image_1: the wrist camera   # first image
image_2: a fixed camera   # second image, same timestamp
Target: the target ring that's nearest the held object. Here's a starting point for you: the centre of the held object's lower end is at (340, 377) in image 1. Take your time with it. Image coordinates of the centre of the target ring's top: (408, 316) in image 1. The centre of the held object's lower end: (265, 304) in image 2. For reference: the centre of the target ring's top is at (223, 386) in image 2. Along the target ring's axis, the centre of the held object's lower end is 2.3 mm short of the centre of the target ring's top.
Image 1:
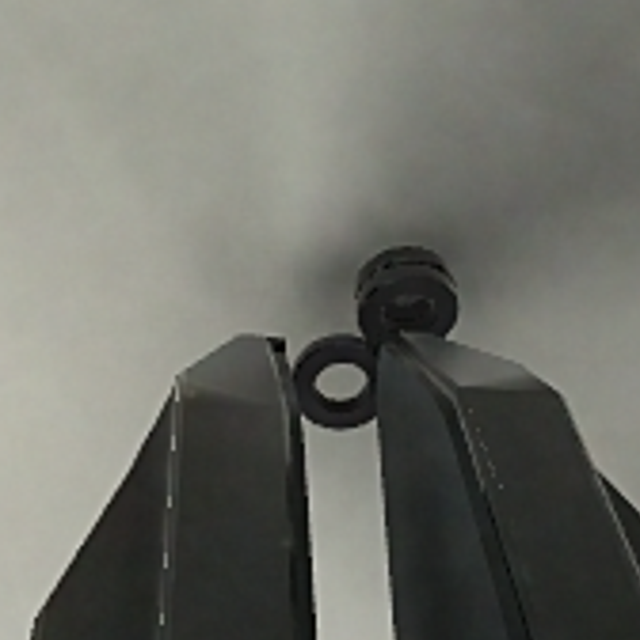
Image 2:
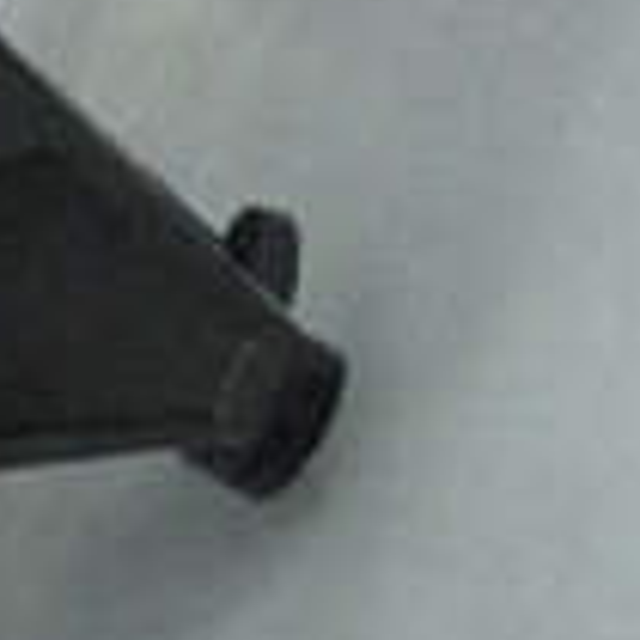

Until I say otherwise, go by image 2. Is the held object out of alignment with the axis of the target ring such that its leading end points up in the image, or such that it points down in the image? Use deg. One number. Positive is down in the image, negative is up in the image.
-13.9
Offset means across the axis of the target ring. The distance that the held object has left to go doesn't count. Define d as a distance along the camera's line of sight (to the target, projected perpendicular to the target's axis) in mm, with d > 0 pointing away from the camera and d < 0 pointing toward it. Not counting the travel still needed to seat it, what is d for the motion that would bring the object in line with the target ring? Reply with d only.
6.7
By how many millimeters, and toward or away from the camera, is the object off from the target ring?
6.7 mm toward the camera.
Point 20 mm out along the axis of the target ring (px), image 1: (440, 477)
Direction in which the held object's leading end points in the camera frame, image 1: [0.01, -0.45, 0.89]
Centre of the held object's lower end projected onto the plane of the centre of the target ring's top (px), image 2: (304, 325)
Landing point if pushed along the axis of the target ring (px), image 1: (338, 360)
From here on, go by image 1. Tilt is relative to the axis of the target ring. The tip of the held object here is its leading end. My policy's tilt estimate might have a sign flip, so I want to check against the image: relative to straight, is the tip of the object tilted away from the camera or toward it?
The tip is tilted away from the camera.
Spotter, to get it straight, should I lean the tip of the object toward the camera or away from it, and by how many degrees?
Toward the camera, 13.8°
